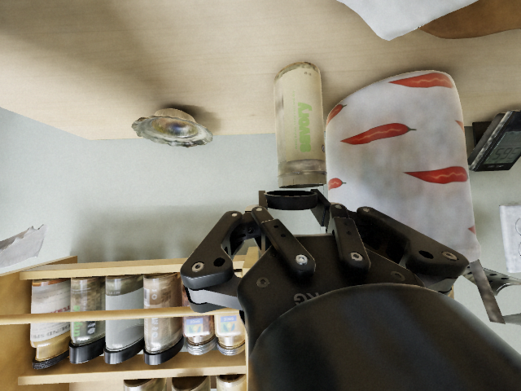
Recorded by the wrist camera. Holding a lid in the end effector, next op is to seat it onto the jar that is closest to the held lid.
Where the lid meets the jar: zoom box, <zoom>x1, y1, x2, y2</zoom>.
<zoom>210, 130, 340, 260</zoom>
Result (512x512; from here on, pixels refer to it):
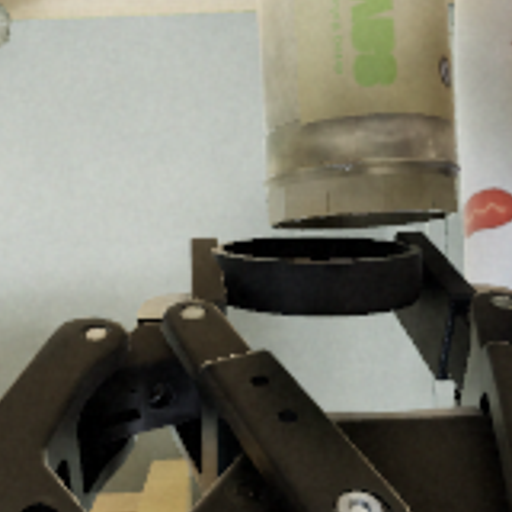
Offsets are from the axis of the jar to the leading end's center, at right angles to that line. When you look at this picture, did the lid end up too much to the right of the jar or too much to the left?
left
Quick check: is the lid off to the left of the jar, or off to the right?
It's off to the left.
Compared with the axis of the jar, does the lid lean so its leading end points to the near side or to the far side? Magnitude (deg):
Near side, 10°
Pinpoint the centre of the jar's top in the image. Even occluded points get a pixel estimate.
(360, 221)
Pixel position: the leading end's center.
(313, 247)
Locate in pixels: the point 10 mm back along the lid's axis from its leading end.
(313, 287)
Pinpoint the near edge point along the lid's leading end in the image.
(308, 262)
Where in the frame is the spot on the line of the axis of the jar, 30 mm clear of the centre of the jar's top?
(366, 347)
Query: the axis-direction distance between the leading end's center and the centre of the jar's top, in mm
5.5 mm
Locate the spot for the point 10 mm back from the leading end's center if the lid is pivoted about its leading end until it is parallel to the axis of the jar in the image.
(315, 288)
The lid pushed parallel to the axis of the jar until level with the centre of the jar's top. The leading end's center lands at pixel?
(312, 224)
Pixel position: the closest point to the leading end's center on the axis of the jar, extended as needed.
(361, 244)
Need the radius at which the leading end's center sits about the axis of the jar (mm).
11.4 mm
